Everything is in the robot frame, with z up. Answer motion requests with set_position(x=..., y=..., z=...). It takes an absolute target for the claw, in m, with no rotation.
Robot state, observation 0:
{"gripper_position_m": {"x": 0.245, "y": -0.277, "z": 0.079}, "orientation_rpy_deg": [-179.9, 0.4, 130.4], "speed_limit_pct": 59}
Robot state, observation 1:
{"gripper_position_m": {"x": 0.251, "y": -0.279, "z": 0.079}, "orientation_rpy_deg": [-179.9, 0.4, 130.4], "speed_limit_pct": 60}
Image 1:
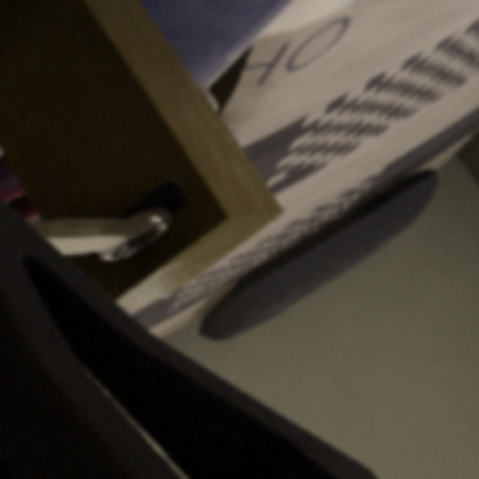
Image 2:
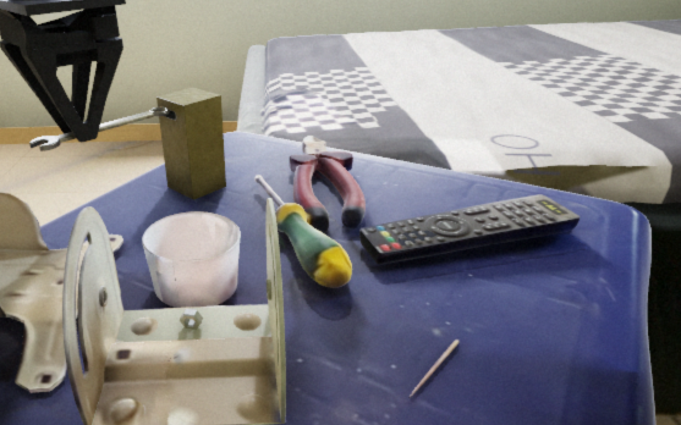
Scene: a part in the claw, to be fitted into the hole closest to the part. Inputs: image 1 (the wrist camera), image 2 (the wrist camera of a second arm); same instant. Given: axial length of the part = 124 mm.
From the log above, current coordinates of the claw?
{"x": 0.251, "y": -0.279, "z": 0.079}
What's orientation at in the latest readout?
[-179.9, 0.4, 130.4]
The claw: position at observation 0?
{"x": 0.245, "y": -0.277, "z": 0.079}
